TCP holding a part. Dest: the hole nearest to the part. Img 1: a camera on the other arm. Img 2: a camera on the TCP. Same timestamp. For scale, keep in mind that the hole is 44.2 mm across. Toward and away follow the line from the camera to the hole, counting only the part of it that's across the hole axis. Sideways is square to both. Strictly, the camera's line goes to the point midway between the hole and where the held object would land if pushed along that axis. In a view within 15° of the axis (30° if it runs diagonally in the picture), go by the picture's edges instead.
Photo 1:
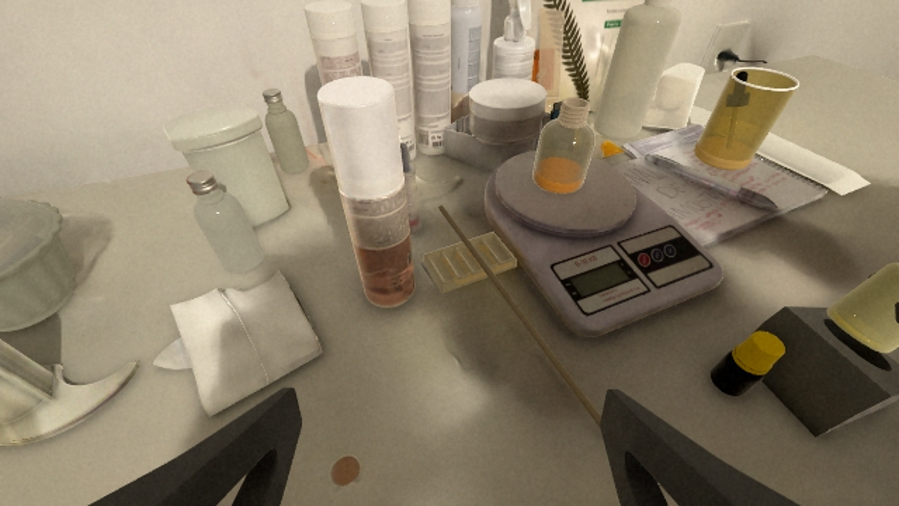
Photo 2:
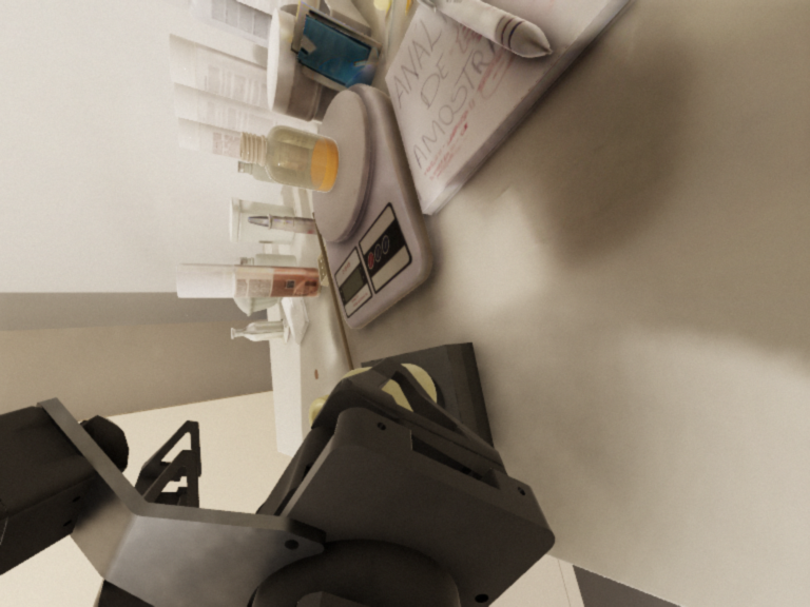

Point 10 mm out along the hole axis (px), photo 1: (870, 334)
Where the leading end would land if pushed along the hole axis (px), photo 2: (415, 393)
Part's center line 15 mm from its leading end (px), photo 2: (397, 398)
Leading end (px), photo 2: (410, 395)
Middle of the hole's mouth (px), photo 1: (856, 343)
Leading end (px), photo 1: (854, 331)
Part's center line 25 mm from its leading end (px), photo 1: (890, 307)
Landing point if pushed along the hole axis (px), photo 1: (847, 335)
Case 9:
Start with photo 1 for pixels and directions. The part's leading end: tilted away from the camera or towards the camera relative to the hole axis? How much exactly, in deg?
Towards, 1°
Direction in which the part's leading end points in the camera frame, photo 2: [0.57, 0.10, 0.82]
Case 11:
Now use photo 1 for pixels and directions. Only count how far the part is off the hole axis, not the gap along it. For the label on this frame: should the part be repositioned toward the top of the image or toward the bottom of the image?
Bottom
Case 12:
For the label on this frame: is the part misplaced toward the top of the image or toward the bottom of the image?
Top
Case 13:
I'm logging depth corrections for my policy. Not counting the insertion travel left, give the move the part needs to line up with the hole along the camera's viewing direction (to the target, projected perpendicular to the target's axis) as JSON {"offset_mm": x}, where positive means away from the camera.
{"offset_mm": -2}
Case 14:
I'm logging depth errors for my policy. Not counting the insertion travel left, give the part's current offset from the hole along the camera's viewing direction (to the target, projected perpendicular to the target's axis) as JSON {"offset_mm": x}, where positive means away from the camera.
{"offset_mm": 2}
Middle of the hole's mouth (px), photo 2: (415, 404)
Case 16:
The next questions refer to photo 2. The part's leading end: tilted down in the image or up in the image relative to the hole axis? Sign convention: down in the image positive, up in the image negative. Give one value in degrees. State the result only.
+1
